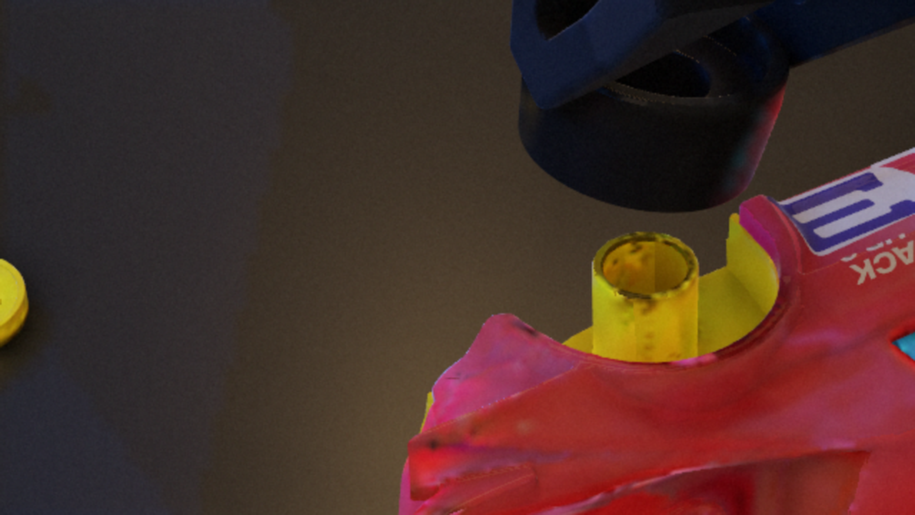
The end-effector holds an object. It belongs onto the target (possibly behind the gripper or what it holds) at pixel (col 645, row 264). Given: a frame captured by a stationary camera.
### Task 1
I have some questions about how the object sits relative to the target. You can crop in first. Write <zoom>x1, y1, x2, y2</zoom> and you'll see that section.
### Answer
<zoom>450, 0, 820, 370</zoom>
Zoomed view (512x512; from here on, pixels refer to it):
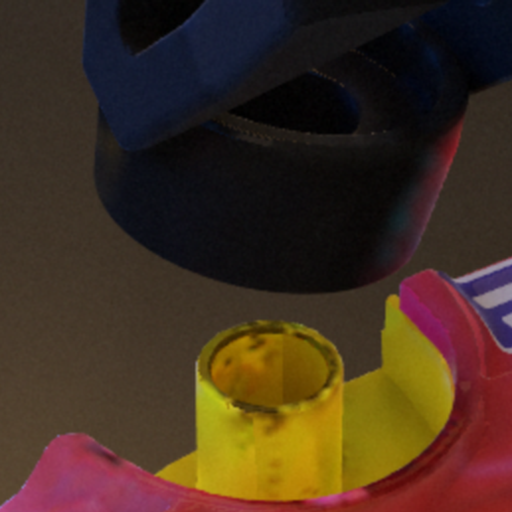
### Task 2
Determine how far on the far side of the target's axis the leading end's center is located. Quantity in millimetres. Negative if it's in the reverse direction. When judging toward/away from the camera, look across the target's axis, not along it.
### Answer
2.8
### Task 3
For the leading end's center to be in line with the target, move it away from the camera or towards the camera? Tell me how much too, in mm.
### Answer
2.8 mm towards
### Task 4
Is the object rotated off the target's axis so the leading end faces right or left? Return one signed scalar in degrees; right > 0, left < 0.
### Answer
-11
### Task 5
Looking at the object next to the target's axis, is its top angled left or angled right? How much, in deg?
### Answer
11° right
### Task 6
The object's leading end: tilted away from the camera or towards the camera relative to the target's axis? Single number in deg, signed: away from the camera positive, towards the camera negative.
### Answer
-6
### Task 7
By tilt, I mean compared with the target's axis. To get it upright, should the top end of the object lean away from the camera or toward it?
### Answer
toward
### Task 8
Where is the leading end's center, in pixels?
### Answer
(257, 200)
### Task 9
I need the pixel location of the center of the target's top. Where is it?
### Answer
(269, 365)
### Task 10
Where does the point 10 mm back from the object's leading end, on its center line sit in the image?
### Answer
(272, 136)
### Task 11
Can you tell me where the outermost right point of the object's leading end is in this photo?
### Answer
(421, 228)
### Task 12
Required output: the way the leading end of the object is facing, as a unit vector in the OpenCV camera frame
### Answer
[-0.16, 0.81, 0.56]
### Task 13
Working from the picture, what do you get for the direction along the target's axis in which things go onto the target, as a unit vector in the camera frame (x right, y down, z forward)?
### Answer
[0.05, 0.76, 0.65]
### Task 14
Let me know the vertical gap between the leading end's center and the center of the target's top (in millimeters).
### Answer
26.2
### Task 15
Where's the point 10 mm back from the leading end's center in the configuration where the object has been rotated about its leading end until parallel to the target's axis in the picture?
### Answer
(257, 140)
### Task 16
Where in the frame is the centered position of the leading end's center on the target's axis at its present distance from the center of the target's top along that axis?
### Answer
(269, 213)
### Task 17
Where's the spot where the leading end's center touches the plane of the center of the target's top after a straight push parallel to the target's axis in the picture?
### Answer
(257, 351)
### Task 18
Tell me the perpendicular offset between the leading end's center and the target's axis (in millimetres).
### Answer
3.3
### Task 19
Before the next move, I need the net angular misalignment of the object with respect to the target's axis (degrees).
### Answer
13
